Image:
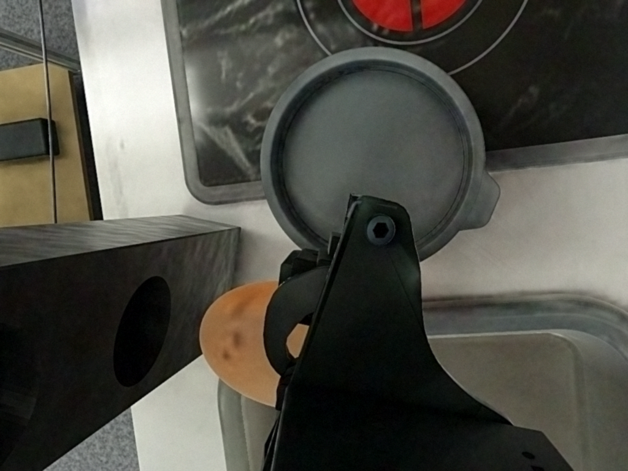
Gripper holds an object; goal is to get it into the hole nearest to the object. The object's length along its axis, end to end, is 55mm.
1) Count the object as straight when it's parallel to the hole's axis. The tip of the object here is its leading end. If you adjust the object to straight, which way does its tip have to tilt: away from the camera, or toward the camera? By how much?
Away from the camera, 12.8 degrees
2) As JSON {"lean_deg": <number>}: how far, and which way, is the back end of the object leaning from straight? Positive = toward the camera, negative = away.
{"lean_deg": -12.8}
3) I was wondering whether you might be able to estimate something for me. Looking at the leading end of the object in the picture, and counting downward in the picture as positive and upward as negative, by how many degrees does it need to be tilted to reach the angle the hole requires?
-1.9°
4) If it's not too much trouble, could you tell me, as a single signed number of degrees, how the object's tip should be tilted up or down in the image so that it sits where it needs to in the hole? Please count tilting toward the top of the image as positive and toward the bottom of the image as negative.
+1.9°
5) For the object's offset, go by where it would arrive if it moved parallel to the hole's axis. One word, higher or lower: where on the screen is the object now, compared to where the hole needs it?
higher
